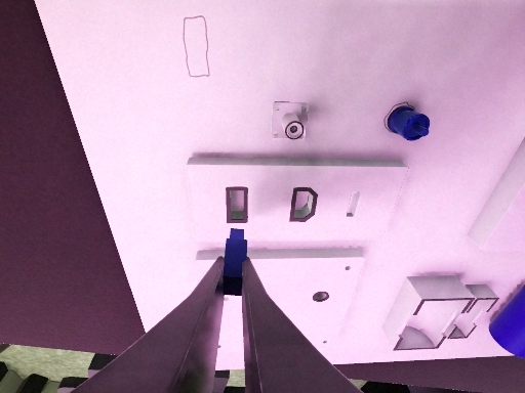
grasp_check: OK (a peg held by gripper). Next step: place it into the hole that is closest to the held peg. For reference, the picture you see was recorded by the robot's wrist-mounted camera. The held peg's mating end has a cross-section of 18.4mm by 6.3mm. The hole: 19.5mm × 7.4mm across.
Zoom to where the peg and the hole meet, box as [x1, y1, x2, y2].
[150, 140, 320, 310]
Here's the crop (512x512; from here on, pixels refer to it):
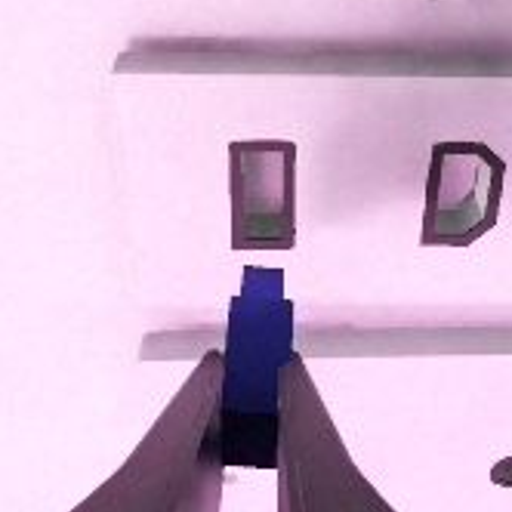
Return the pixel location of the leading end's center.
[257, 314]
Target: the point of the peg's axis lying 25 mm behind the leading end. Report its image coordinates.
[251, 431]
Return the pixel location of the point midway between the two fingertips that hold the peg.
[250, 367]
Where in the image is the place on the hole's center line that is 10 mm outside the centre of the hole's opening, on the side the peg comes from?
[261, 229]
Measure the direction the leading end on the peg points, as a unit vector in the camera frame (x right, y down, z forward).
[-0.06, -0.45, 0.89]
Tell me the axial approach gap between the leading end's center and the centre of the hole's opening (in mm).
24.8 mm
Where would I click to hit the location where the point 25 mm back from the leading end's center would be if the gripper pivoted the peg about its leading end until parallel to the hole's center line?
[253, 443]
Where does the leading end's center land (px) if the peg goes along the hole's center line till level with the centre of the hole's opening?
[260, 223]
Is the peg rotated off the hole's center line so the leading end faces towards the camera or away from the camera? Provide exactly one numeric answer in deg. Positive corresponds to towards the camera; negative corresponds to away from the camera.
-5.4
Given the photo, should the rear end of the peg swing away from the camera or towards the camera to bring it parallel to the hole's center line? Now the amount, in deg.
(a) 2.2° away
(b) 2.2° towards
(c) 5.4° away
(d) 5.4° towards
c
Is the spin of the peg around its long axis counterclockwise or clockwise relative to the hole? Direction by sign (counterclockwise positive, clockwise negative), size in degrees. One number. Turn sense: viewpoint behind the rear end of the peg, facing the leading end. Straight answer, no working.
-6.0
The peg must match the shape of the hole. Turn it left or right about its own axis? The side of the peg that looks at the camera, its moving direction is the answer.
left
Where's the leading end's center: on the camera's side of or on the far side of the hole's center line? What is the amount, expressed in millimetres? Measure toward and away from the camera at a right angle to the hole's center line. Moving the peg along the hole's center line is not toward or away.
far side, 5.9 mm
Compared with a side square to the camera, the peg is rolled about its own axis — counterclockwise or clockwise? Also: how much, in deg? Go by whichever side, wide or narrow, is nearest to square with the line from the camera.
clockwise, 3.0°
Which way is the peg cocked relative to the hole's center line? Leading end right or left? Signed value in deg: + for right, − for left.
0.8
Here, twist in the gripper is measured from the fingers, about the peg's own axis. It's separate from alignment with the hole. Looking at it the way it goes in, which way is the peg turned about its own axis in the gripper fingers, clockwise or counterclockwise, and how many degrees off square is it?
5.3° clockwise
